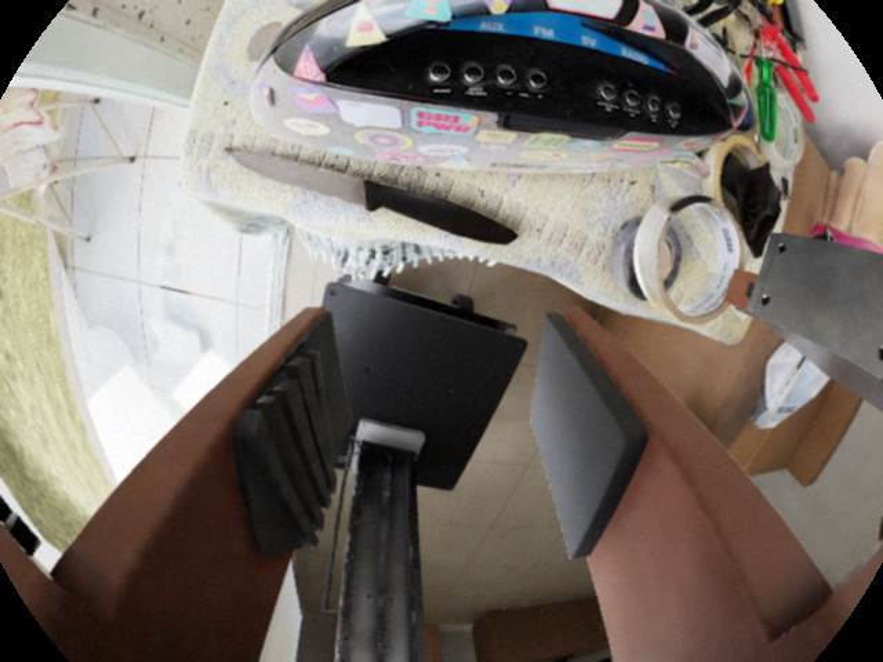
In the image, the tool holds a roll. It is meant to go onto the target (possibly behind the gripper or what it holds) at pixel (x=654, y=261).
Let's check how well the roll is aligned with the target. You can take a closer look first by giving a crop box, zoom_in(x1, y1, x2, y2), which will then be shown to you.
zoom_in(550, 150, 780, 380)
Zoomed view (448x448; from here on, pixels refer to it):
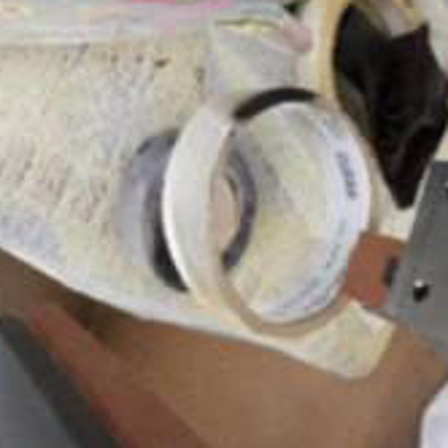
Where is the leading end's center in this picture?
(258, 203)
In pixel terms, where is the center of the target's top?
(203, 215)
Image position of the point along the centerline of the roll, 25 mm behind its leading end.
(298, 212)
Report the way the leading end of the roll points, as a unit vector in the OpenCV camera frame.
[0.00, -0.31, 0.95]
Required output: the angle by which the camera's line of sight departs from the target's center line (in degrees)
41 degrees
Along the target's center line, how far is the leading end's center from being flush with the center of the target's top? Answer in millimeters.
30.9 mm
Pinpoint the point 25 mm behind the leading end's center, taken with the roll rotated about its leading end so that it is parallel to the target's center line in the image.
(300, 219)
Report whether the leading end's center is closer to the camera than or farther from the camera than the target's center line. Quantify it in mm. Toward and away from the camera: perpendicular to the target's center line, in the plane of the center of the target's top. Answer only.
Farther, 0.5 mm
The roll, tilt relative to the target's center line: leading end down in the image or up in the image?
Down
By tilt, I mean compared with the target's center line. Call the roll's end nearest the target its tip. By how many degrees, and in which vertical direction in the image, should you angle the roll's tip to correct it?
4° up
